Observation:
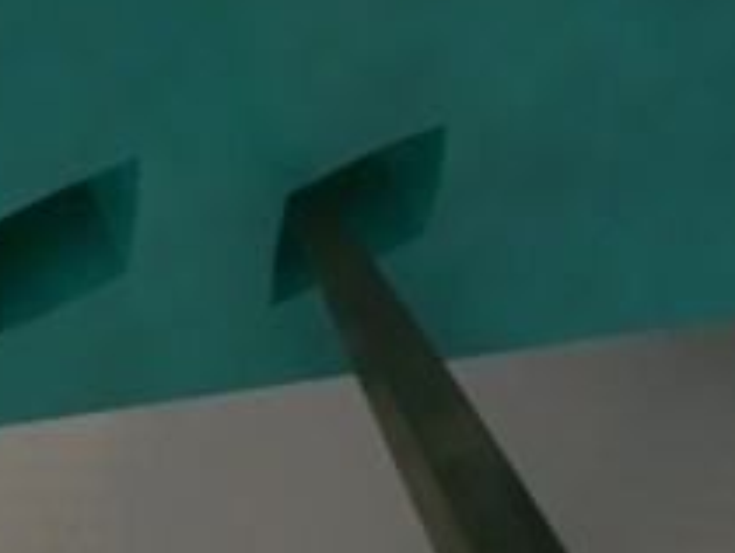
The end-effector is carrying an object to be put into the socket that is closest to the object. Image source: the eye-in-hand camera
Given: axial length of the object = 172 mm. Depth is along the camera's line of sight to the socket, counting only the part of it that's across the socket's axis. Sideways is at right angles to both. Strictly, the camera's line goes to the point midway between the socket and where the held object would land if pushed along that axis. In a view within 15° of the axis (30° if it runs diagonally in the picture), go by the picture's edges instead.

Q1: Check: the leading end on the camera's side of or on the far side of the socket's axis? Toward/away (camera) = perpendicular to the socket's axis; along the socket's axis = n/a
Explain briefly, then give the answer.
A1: Leading end at (306,204), socket at (358,214)
Gap along the axis ≈ 0.9 mm
Pushed straight in, it lands at (300,193)
Its miss has a component of 46.2 px towards the camera
Scale that way ≈ 13.76 px/mm
Offset = 46.2 / 13.76 = 3.4 mm
So: camera's side

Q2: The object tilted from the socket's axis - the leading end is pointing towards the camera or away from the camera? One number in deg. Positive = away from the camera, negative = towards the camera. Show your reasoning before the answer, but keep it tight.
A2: Leading end at (306,204)
20 mm back along its center line: (453,475)
If it were straight, that would be at (445,454)
The difference has a component of 23.6 px away from the camera
At about 14.26 px/mm, that's 23.6 / 14.26 = 1.7 mm
Its rear end leans asin(1.7 / 20) = 5° that way, so its leading end points towards the camera
So: -5

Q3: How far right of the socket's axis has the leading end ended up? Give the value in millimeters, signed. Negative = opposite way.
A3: -2.2

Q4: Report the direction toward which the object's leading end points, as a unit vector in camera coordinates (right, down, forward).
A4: [-0.33, -0.59, 0.74]
